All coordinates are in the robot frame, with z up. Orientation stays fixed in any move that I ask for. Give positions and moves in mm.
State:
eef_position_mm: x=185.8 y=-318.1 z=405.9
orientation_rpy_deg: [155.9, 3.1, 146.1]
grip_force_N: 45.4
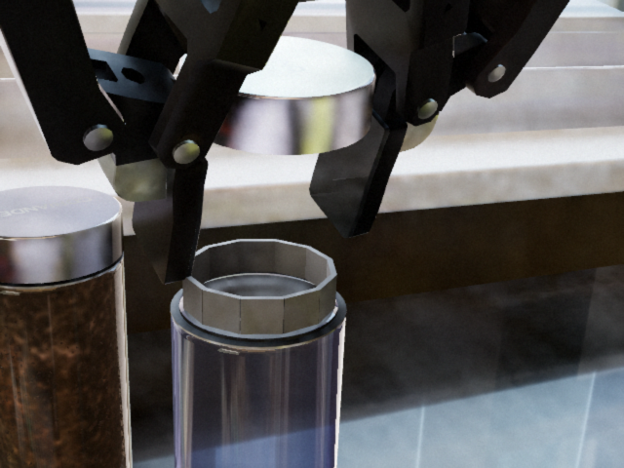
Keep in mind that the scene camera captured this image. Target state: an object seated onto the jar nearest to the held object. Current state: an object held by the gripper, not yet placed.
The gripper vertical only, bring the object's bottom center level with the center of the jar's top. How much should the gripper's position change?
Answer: x=0.0 y=0.0 z=-36.8
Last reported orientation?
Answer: [155.9, 3.1, 146.1]
